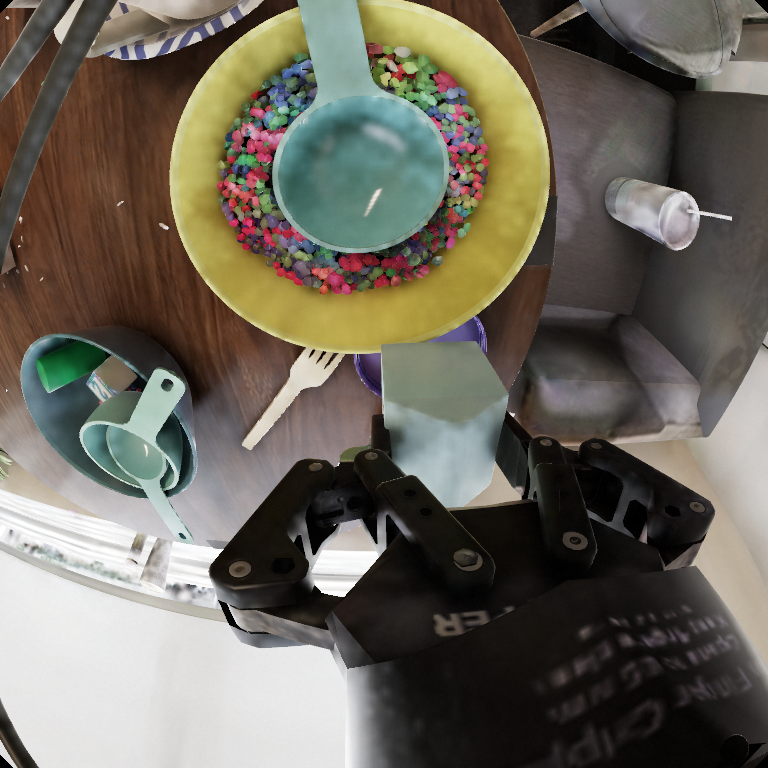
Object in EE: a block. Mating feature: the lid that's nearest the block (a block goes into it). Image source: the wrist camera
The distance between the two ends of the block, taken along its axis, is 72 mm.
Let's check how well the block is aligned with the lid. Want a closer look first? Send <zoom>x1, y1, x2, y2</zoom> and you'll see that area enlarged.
<zoom>210, 200, 640, 630</zoom>
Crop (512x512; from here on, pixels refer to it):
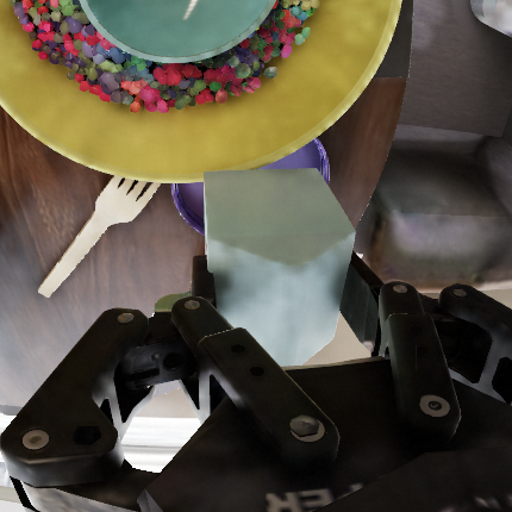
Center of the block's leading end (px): (259, 219)
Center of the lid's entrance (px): (251, 184)
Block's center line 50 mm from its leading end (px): (277, 286)
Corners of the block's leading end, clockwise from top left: (203, 169), (317, 167), (306, 262), (205, 266)
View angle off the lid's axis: 34°
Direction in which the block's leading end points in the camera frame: [-0.04, -0.49, 0.87]
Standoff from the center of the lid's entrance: 54 mm
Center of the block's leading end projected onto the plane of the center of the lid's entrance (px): (246, 160)
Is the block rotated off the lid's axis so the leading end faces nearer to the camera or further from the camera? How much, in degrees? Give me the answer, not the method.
Further, 7°
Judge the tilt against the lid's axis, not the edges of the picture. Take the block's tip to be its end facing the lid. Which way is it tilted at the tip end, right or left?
left
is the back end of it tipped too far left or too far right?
right
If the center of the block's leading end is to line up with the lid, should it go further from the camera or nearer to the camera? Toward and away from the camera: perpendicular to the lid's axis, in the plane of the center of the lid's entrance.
Further
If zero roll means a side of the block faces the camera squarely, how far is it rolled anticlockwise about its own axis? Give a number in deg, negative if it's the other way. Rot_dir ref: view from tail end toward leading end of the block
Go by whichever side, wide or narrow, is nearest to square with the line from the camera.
-16
